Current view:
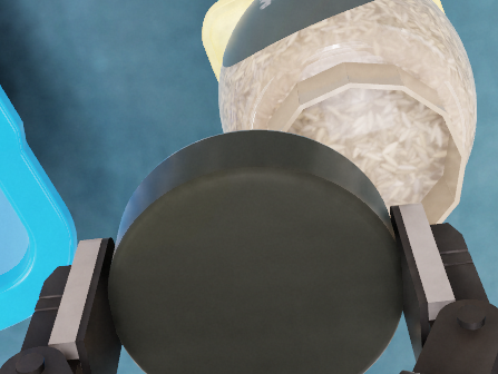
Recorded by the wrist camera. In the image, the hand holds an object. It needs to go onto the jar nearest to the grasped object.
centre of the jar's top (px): (366, 174)
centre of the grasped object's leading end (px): (256, 248)
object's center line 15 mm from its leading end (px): (257, 288)
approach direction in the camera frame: [-0.03, -0.38, 0.92]
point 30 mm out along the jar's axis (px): (381, 232)
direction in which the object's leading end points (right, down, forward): [-0.03, -0.40, 0.91]
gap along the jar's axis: 44.2 mm
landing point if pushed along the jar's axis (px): (253, 160)
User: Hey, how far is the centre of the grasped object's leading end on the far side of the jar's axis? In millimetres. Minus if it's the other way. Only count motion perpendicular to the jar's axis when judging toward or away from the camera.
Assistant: -9.6
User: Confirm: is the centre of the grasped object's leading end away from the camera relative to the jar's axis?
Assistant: no
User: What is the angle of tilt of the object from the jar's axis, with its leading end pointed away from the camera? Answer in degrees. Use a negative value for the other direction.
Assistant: -1.5
